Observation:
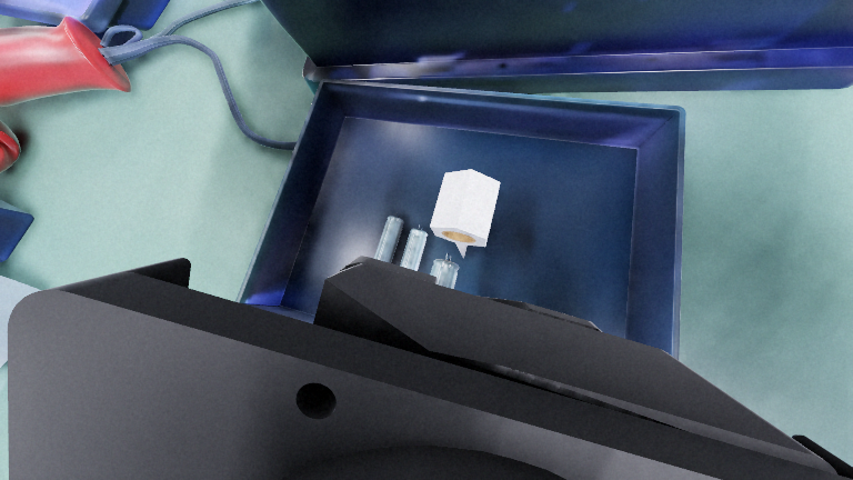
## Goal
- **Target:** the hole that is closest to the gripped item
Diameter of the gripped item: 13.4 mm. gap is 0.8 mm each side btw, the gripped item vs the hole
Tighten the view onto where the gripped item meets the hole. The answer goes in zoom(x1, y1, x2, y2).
zoom(390, 200, 510, 320)
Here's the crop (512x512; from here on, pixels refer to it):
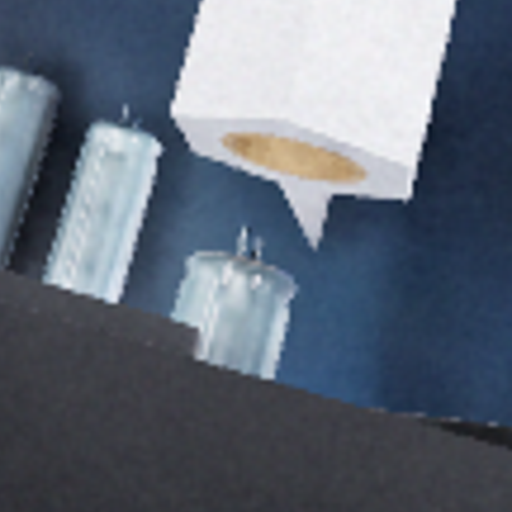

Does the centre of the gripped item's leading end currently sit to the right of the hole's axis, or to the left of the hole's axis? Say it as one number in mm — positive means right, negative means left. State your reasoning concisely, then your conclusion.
Leading end at (253, 232), hole at (293, 158)
Gap along the axis ≈ 9.4 mm
Pushed straight in, it lands at (272, 160)
Its miss has a component of 20.1 px left
Scale that way ≈ 8.16 px/mm
Offset = 20.1 / 8.16 = 2.5 mm
So: -2.5

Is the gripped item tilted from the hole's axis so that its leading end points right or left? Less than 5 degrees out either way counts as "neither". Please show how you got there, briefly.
Leading end at (253, 232)
10 mm back along its center line: (232, 310)
If it were straight, that would be at (232, 310)
The difference has a component of 0.2 px left
At about 8.27 px/mm, that's 0.2 / 8.27 = 0.0 mm
Its rear end leans asin(0.0 / 10) = 0° that way
So: neither

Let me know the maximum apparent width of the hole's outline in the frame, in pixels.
125

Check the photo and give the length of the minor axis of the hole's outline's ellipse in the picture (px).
30

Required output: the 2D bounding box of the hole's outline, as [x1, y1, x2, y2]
[233, 137, 354, 179]

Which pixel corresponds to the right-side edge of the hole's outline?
(355, 174)

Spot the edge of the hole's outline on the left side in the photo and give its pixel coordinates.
(232, 143)

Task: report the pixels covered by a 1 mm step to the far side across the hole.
2.0

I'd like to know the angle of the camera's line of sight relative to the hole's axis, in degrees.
76

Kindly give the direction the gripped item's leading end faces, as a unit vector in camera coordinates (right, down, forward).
[0.27, -0.95, 0.18]

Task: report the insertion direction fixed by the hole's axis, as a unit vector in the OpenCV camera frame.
[0.27, -0.94, 0.20]
